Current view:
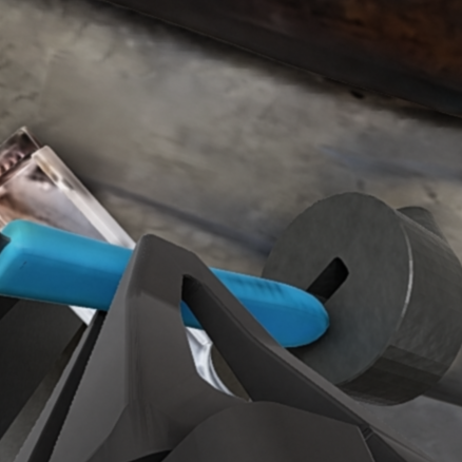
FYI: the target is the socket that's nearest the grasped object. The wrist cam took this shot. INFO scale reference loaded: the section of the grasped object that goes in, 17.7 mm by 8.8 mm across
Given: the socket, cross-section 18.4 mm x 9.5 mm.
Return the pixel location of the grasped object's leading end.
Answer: [318, 324]
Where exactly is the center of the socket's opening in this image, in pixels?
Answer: [325, 284]
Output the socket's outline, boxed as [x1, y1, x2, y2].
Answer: [303, 256, 348, 313]
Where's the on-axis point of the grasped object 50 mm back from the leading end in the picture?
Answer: [198, 299]
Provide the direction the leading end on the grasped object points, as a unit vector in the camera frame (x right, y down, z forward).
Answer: [0.58, 0.29, 0.76]
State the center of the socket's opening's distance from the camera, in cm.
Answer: 19.4 cm
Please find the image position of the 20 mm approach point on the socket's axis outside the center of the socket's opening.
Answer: [282, 266]
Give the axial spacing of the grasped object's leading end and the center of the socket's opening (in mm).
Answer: 1.2 mm
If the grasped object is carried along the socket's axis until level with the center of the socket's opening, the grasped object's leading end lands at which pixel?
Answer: [320, 325]
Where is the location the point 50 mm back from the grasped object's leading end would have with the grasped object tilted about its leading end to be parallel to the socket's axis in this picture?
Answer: [189, 278]
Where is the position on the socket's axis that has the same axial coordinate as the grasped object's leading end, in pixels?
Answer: [323, 283]
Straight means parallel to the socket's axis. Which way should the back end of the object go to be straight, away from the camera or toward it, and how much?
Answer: Away from the camera, 7 degrees.
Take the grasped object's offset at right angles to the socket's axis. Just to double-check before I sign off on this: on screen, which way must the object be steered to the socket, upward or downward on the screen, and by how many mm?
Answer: Upward, 12.2 mm
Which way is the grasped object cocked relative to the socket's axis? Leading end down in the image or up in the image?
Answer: Up
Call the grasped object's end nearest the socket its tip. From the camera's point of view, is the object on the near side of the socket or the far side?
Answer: The near side.
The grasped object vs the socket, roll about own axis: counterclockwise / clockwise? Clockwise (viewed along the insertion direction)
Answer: Clockwise
